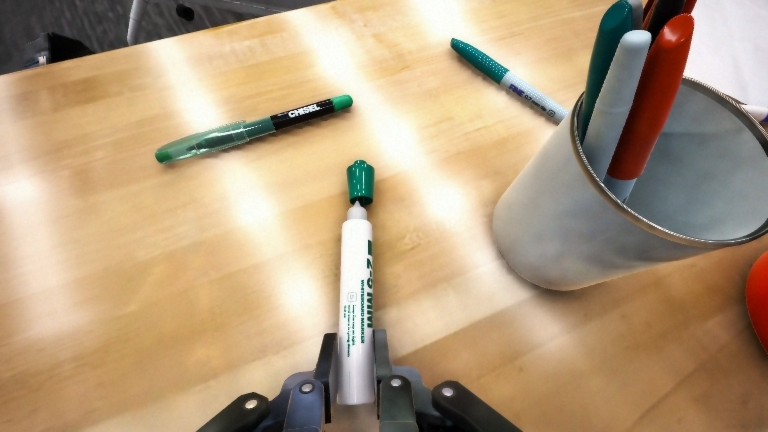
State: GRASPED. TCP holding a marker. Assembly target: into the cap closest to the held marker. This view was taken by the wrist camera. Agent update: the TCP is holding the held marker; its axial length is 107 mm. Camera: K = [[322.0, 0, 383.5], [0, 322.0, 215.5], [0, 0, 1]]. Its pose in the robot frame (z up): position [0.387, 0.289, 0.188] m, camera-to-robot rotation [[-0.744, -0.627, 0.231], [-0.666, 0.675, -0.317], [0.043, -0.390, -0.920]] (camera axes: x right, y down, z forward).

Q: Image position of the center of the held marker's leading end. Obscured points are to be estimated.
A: (357, 200)
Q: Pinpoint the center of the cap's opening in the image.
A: (361, 201)
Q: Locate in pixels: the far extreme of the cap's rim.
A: (361, 205)
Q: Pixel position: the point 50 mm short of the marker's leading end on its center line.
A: (356, 283)
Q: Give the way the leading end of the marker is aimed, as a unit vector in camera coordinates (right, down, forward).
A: [-0.03, -0.92, 0.40]
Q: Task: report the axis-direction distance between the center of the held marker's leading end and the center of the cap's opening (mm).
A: 0.6 mm
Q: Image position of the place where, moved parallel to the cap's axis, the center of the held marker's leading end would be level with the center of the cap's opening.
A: (357, 200)
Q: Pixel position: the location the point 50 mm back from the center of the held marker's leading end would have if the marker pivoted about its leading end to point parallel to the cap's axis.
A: (359, 283)
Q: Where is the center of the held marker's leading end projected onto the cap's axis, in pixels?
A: (361, 202)
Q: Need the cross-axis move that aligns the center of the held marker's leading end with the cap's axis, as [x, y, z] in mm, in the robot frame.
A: [-1.8, -1.8, -1.7]
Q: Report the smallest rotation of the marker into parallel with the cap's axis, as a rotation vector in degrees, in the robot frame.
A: [-1, -1, 1]
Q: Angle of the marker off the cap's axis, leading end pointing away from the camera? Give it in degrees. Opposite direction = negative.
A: +0.7
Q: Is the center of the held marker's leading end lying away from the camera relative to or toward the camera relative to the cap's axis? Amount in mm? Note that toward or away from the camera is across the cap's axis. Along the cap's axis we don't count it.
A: toward, 1.6 mm
